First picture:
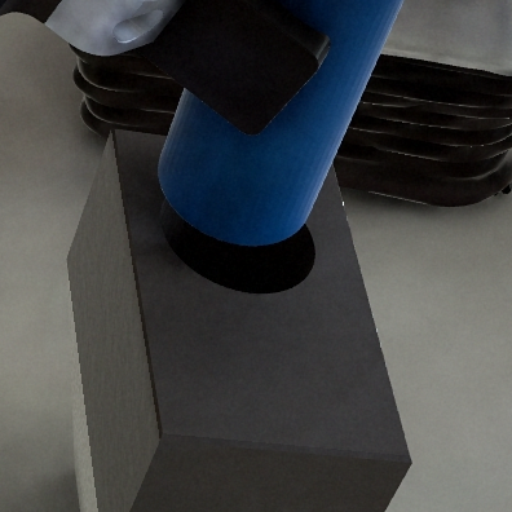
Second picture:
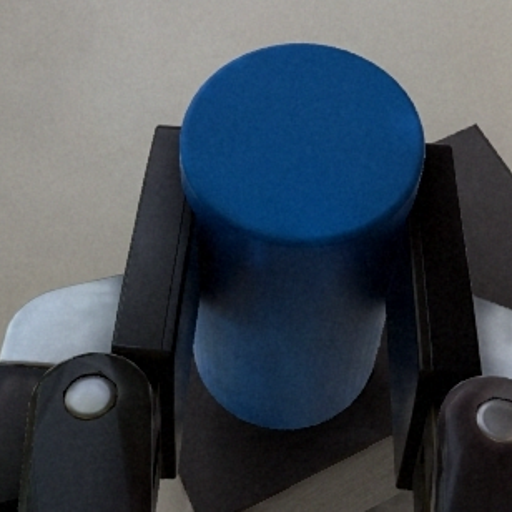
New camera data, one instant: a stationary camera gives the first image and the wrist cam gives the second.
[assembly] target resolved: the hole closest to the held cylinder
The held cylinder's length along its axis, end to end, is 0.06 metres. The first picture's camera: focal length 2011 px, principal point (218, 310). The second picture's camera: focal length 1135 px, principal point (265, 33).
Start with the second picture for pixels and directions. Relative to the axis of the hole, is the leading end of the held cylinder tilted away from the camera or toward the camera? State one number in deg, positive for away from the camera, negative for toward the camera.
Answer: 0
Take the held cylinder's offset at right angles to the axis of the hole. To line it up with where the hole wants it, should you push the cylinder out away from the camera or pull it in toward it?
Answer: Push out
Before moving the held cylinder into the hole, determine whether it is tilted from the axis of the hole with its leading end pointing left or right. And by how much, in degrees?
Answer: Left, 4 degrees
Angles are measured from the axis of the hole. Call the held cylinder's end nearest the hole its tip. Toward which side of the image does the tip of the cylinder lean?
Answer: Left
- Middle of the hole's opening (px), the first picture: (238, 233)
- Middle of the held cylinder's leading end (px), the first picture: (233, 187)
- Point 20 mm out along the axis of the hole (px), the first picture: (272, 152)
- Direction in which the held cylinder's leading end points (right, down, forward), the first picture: [-0.27, 0.64, 0.72]
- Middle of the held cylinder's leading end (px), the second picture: (284, 341)
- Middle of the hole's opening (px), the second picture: (289, 341)
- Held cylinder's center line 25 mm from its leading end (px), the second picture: (291, 270)
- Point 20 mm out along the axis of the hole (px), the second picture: (284, 288)
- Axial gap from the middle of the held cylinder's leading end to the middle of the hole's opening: 9.0 mm
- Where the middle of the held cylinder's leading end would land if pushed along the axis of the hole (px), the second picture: (287, 363)
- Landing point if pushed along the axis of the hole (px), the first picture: (219, 223)
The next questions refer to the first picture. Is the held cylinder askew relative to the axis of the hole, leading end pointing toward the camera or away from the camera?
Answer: Away
